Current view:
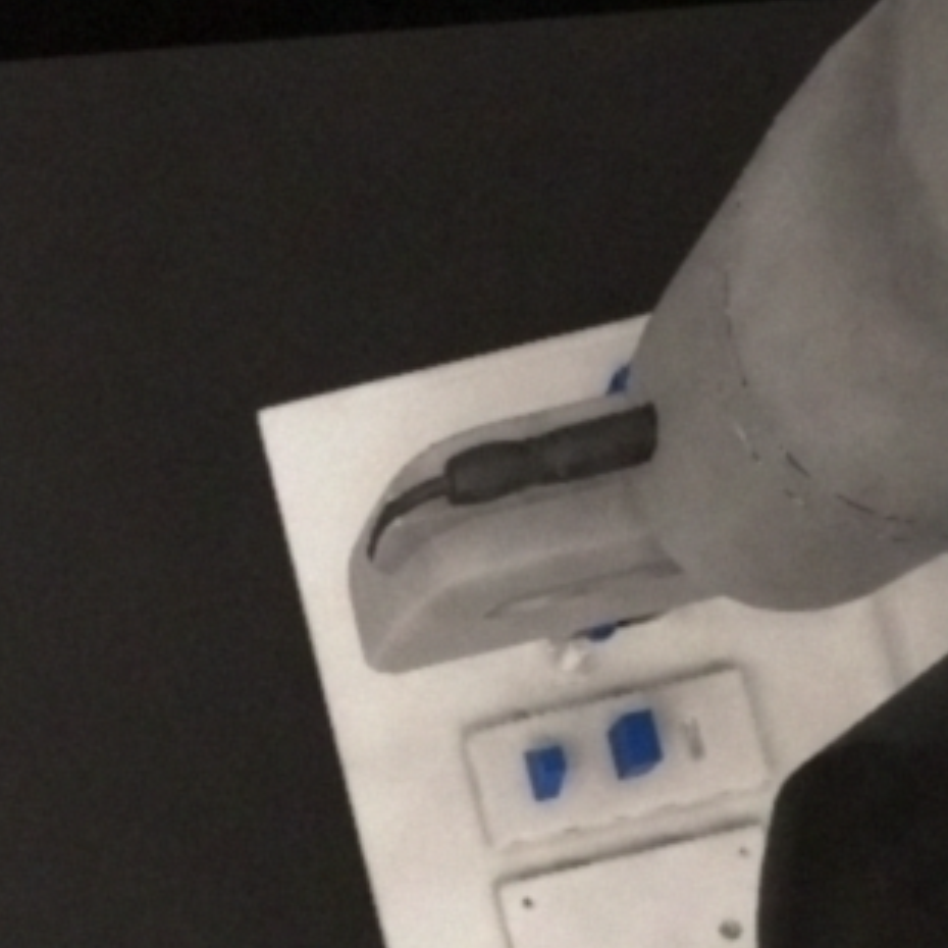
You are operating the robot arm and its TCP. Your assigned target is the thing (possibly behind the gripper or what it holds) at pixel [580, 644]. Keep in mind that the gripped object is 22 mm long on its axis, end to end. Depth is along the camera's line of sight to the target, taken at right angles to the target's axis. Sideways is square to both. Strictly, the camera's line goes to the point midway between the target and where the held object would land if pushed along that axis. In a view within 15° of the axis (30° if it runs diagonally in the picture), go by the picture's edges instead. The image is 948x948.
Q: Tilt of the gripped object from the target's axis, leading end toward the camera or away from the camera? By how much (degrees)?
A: Can't tell exactly from this view: probably between 23 degrees toward and 11 degrees away. A closer look or another angle would help.

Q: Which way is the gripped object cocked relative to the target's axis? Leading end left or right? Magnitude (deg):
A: Hard to tell from this view: somewhere between 3 degrees left and 31 degrees right. A closer look or another angle would help.

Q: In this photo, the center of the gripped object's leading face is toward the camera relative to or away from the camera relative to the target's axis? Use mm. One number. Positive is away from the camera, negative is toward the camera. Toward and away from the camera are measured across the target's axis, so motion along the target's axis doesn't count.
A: -5

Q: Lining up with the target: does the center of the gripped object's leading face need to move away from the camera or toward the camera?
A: away

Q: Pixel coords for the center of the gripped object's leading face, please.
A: [596, 626]

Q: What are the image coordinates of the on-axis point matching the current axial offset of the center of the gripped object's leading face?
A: [601, 614]

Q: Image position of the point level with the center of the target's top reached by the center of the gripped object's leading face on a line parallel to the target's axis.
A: [577, 655]
